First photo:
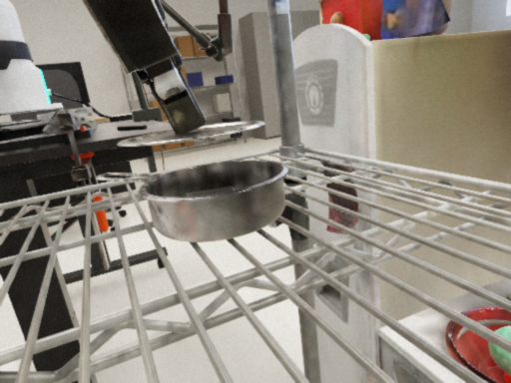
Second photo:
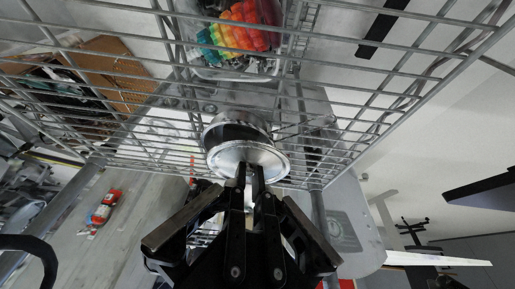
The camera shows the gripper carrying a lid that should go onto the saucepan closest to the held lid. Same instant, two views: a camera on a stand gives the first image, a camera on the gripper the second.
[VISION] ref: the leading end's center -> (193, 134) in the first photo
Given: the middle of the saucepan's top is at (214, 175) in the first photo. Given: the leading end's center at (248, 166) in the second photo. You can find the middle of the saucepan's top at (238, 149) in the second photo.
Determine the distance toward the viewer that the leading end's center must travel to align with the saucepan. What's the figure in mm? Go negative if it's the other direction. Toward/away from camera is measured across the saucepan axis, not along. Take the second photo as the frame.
-6.3
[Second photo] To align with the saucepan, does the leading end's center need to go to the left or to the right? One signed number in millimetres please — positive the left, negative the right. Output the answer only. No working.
16.5
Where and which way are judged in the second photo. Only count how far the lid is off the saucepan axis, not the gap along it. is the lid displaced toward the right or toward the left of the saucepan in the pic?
toward the right
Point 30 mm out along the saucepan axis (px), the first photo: (207, 130)
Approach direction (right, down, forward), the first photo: [0.12, 0.95, 0.28]
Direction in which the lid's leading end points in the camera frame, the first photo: [0.13, 0.96, 0.26]
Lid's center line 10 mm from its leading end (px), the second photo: (247, 173)
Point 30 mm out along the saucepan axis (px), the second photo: (234, 168)
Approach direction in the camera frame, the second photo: [0.08, -0.78, 0.63]
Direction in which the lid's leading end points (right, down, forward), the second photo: [0.06, -0.78, 0.62]
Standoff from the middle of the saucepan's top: 27.0 mm
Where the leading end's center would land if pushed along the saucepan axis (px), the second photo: (251, 148)
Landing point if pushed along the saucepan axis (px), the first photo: (200, 172)
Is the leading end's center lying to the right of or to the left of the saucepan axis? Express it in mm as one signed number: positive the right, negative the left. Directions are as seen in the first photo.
-9.4
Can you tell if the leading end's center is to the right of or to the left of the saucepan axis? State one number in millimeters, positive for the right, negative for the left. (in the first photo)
-9.4
